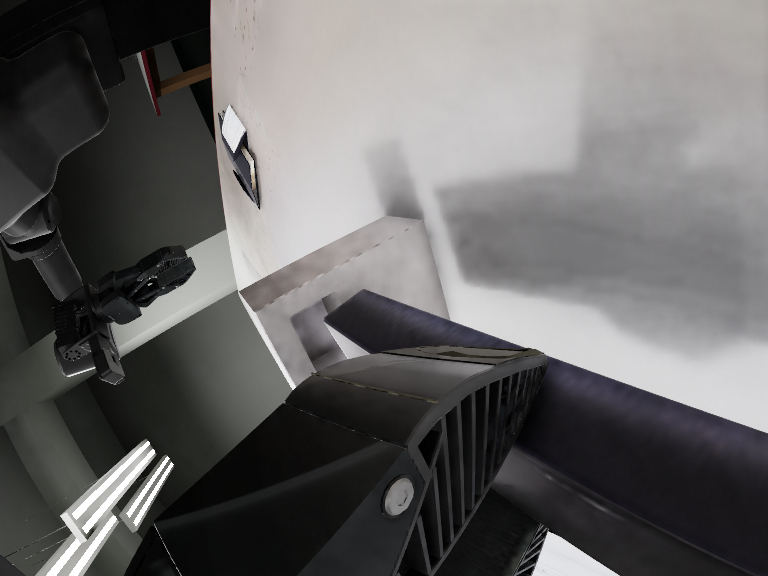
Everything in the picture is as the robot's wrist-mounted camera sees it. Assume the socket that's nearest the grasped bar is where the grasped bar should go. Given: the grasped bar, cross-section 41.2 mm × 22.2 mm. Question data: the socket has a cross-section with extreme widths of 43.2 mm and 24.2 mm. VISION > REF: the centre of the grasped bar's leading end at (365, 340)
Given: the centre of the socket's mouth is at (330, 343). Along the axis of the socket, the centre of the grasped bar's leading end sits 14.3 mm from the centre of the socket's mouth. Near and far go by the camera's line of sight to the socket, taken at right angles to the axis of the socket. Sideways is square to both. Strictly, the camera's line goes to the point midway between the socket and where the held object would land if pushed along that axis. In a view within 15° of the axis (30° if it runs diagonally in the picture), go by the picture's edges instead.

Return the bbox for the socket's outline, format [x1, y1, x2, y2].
[288, 290, 367, 390]
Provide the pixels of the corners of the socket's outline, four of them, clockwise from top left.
(288, 317), (336, 290), (367, 364), (326, 390)
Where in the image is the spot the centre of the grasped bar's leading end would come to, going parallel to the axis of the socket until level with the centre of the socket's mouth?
(350, 329)
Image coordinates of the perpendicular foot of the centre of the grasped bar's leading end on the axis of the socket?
(344, 354)
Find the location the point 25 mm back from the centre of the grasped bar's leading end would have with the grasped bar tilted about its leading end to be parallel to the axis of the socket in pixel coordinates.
(397, 362)
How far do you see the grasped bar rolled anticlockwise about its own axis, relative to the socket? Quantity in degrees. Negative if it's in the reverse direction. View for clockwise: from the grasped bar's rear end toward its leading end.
7
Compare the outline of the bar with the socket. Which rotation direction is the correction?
Clockwise
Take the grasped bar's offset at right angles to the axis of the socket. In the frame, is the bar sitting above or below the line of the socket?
Above
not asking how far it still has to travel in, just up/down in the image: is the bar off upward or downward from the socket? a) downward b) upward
b
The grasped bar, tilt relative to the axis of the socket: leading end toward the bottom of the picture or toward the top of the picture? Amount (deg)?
Down, 1 degree
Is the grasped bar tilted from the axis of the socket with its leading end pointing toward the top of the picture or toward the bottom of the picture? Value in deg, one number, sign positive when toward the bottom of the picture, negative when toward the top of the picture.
1
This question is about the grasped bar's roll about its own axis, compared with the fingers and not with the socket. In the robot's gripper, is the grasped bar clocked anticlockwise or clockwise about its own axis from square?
Anticlockwise
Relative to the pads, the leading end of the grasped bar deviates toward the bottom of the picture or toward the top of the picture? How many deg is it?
0 degrees
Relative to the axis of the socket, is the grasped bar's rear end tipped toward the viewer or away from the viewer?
Toward
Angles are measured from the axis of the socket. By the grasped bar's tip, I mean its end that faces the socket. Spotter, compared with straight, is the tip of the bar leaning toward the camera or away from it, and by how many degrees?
Away from the camera, 6°
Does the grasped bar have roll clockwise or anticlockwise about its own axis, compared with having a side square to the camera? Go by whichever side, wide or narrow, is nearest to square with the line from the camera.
Clockwise
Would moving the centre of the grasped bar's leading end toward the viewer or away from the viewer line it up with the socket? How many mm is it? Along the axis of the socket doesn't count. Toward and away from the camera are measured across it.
Toward, 4.0 mm
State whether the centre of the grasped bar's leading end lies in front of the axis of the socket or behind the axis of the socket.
Behind
